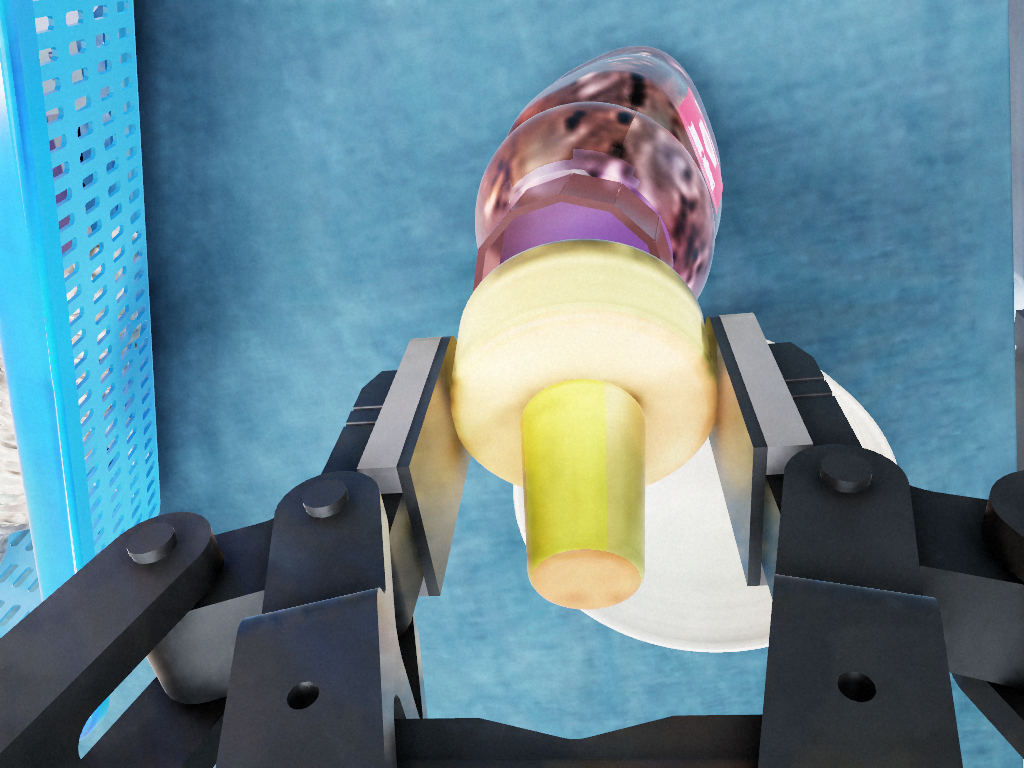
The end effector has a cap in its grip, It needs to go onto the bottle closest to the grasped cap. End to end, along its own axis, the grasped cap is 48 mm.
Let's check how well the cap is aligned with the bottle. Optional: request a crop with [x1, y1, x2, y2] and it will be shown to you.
[210, 0, 780, 570]
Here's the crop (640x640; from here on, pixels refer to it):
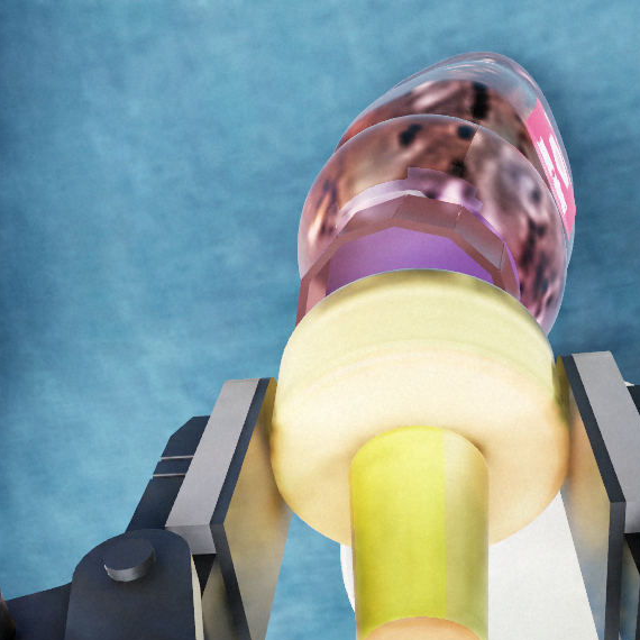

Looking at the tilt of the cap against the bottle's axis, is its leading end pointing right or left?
left

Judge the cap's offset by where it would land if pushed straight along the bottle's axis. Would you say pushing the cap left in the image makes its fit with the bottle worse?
No

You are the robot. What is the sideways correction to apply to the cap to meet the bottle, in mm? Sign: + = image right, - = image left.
-4.6 mm

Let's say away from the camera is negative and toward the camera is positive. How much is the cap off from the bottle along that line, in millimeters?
-3.5 mm

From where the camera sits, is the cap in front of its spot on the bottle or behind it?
behind

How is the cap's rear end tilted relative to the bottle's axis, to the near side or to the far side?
far side
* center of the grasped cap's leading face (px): (415, 379)
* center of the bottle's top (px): (402, 329)
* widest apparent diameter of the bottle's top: 220 px
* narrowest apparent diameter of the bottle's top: 205 px
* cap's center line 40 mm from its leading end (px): (421, 596)
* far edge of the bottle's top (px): (369, 420)
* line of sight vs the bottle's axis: 23 deg
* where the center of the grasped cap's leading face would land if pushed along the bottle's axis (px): (422, 357)
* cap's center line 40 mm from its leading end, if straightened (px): (368, 526)
